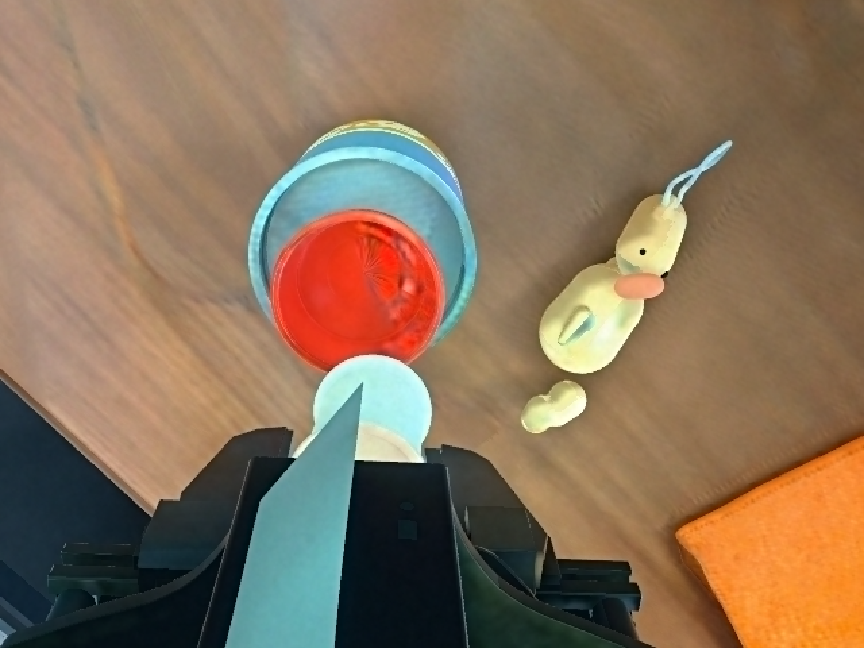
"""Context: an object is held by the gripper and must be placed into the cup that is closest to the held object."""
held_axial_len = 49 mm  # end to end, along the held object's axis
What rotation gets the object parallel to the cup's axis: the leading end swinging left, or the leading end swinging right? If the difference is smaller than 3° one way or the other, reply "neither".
neither

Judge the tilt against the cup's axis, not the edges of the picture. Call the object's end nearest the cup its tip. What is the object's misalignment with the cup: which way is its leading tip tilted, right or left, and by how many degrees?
Right, 2 degrees

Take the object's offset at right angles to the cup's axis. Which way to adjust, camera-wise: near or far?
Near.

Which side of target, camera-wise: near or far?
Far.

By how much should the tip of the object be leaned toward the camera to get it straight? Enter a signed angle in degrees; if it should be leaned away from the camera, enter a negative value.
4°

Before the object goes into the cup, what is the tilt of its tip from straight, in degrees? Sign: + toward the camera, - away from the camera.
-4°
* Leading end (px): [372, 410]
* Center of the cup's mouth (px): [357, 298]
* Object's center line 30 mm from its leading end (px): [364, 456]
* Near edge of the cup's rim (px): [369, 221]
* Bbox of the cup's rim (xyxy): [278, 220, 436, 372]
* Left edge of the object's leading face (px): [314, 400]
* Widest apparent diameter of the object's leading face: 117 px
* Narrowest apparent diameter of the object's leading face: 110 px
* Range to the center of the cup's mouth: 24.9 cm
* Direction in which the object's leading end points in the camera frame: [0.00, -0.24, 0.97]
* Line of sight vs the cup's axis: 17°
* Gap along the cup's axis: 27 mm
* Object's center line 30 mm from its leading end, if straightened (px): [366, 466]
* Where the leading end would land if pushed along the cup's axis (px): [377, 370]
